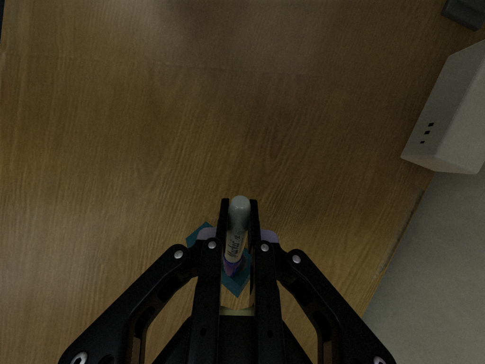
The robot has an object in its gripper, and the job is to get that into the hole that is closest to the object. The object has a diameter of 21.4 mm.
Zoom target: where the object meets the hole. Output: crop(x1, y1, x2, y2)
crop(190, 210, 290, 310)
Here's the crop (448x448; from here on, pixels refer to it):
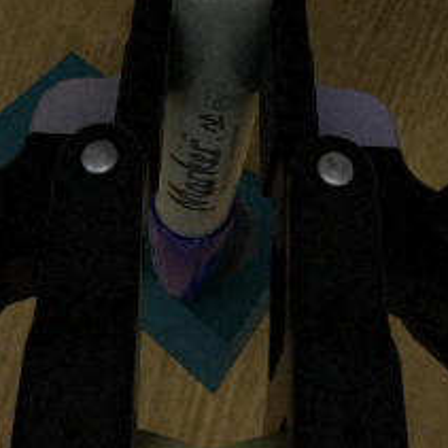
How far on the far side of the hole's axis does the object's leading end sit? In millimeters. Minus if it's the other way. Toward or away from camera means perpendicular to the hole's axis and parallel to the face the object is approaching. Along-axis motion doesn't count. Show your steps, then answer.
Leading end at (183, 269), hole at (208, 229)
Gap along the axis ≈ 2.7 mm
Pushed straight in, it lands at (182, 273)
Its miss has a component of 48.0 px towards the camera
Scale that way ≈ 3.55 px/mm
Offset = 48.0 / 3.55 = 13.5 mm
=> -13.5
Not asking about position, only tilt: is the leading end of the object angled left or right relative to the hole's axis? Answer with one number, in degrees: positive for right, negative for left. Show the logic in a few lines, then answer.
Leading end at (183, 269)
50 mm back along its center line: (194, 186)
If it were straight, that would be at (196, 179)
The difference has a component of 0.3 px left
At about 4.21 px/mm, that's 0.3 / 4.21 = 0.1 mm
Its back end leans asin(0.1 / 50) = 0° that way
=> 0
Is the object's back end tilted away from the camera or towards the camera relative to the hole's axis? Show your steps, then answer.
If it were straight, the object would be seen about 22° from end-on
It's seen about 20° from end-on
Its back end leans 22 - 20 = 2° towards the camera, so its leading end points away from the camera
=> towards
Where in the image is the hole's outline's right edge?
(250, 236)
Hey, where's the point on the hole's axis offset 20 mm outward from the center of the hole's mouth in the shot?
(214, 196)
